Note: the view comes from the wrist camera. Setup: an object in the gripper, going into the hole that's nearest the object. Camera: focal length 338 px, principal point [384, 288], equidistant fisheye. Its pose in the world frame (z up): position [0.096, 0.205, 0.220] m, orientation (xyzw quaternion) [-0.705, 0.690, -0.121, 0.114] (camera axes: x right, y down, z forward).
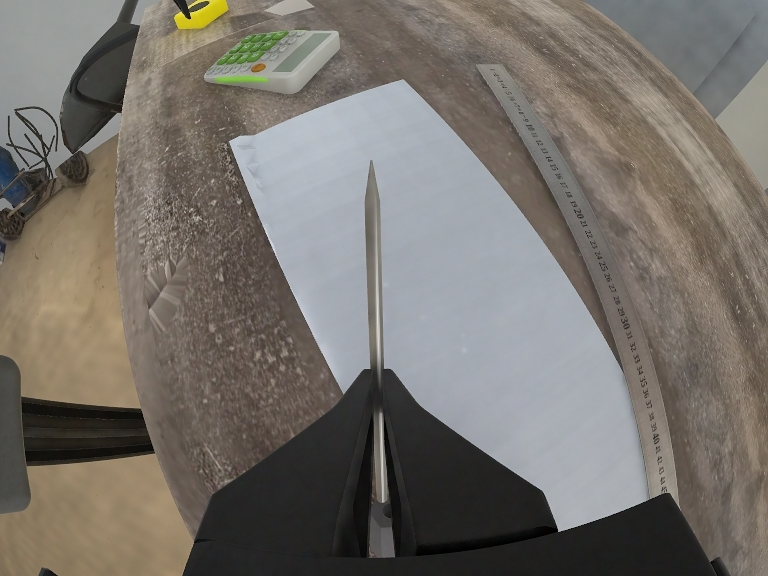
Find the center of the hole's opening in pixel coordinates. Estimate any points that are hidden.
[393, 510]
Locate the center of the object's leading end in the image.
[382, 499]
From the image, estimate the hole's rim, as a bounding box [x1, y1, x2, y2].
[382, 502, 403, 518]
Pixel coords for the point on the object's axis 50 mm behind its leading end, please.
[378, 410]
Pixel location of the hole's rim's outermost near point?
[393, 518]
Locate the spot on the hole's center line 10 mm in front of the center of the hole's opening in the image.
[393, 497]
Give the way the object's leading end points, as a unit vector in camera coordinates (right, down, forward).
[0.02, 0.97, 0.26]
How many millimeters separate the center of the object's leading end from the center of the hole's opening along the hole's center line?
12 mm
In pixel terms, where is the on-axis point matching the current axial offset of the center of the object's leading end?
[393, 494]
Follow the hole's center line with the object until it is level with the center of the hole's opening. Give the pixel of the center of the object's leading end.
[382, 515]
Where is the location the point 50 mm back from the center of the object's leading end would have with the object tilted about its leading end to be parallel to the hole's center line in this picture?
[380, 410]
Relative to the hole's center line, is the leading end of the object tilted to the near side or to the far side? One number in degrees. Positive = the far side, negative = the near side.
0
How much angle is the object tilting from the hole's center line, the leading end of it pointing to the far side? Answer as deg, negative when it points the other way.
0
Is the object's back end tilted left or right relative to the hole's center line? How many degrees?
Left, 1 deg
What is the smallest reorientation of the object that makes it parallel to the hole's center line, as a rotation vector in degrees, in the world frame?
[0, 0, -1]
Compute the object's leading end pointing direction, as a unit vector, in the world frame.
[-0.83, -0.04, -0.56]
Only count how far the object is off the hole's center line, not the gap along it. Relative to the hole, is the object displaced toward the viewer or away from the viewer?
Toward the viewer
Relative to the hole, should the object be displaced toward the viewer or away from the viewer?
Away from the viewer
